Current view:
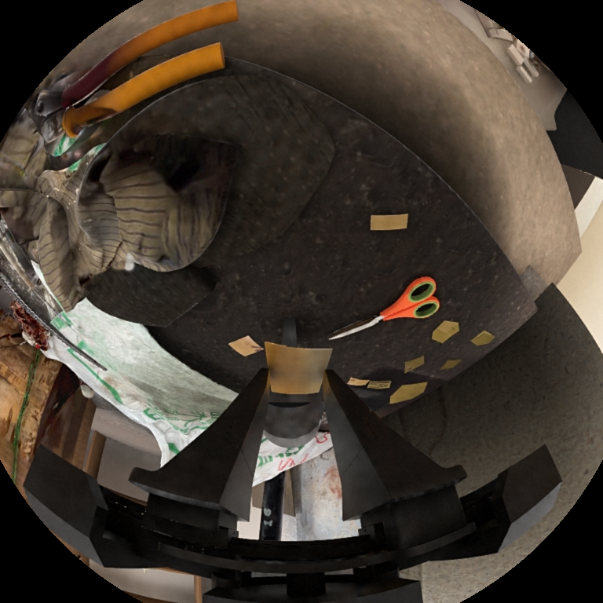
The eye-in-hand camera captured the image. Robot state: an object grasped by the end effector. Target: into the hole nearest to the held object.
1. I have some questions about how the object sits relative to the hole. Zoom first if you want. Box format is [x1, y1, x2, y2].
[230, 330, 350, 450]
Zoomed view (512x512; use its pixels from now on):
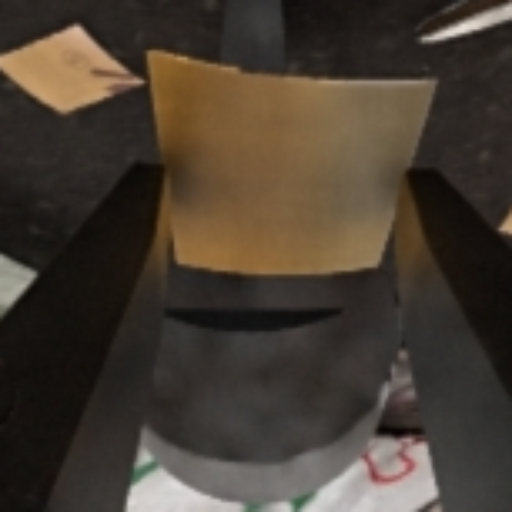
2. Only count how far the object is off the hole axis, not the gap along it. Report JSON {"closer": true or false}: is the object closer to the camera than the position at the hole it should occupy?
{"closer": true}
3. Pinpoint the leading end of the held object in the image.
(278, 271)
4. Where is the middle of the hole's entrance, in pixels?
(248, 321)
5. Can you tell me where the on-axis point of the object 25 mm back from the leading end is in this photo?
(276, 184)
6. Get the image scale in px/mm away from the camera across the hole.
5.5
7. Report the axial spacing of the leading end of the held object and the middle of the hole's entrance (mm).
29.0
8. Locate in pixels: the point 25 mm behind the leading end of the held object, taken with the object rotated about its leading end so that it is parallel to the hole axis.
(275, 184)
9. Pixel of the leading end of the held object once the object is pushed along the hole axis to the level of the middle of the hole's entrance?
(280, 342)
